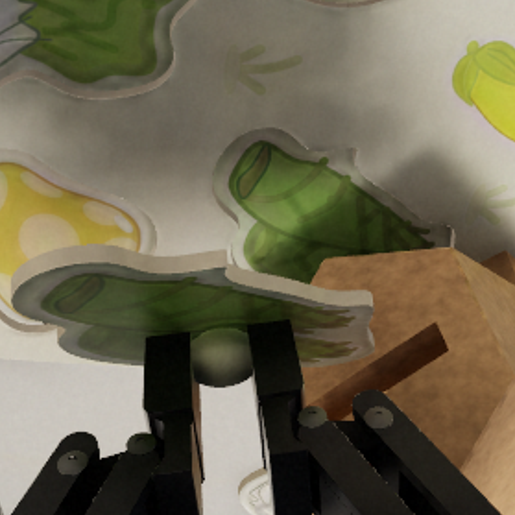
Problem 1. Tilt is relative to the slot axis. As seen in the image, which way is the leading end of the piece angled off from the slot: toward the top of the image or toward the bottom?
top
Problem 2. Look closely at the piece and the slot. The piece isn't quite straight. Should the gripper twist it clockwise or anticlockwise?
anticlockwise
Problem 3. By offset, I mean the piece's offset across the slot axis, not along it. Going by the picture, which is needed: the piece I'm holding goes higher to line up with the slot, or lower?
lower
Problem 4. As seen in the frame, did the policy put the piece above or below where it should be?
Above
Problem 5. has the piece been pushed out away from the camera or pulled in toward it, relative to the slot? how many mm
pulled in toward the camera, 2.1 mm
